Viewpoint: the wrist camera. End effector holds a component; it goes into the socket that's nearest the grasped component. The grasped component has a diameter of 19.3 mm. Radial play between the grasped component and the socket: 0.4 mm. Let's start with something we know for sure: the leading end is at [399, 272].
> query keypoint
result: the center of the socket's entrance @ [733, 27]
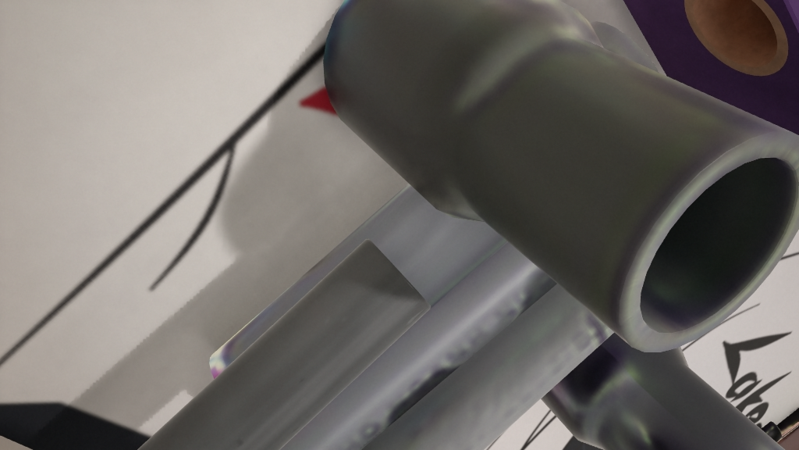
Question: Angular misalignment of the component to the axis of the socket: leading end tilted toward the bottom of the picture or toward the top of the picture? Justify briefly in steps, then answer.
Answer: Leading end at [399, 272]
30 mm back along its center line: [290, 373]
If it were straight, that would be at [288, 369]
The difference has a component of 4.9 px toward the bottom of the picture
At about 4.95 px/mm, that's 4.9 / 4.95 = 1.0 mm
Its rear end leans asin(1.0 / 30) = 2° that way, so its leading end points toward the top of the picture
Final answer: Up
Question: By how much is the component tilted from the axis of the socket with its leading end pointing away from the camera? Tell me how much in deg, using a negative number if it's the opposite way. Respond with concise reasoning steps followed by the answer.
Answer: Leading end at [399, 272]
30 mm back along its center line: [290, 373]
If it were straight, that would be at [288, 369]
The difference has a component of 1.2 px nearer to the camera
At about 1.24 px/mm, that's 1.2 / 1.24 = 1.0 mm
Its rear end leans asin(1.0 / 30) = 2° that way, so its leading end points further from the camera
Final answer: +2
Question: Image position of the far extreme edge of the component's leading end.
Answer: [400, 273]
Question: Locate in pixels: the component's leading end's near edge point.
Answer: [399, 270]
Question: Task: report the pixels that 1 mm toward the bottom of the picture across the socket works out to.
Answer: 5.0
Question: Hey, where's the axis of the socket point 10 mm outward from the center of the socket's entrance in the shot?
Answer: [696, 59]
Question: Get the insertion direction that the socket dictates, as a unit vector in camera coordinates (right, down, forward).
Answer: [0.76, -0.66, 0.02]
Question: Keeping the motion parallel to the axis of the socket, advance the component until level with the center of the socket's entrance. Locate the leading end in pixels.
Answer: [703, 7]
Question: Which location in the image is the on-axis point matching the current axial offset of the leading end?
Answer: [422, 298]
